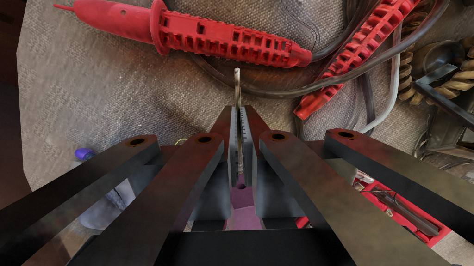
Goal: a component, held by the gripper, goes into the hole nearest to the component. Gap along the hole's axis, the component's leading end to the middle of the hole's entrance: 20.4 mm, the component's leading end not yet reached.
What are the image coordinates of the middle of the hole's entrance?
(241, 186)
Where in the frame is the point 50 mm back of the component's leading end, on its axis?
(238, 104)
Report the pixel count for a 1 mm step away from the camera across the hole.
0.7
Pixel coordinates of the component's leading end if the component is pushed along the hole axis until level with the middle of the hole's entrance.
(240, 192)
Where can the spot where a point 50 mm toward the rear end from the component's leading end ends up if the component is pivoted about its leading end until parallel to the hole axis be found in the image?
(238, 104)
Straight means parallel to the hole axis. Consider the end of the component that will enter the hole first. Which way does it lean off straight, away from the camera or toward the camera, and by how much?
Away from the camera, 2°
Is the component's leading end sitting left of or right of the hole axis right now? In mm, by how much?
Left, 0.6 mm
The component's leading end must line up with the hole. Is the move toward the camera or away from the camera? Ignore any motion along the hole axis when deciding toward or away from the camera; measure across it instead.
Away
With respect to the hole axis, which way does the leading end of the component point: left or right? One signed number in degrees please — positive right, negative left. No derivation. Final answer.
0
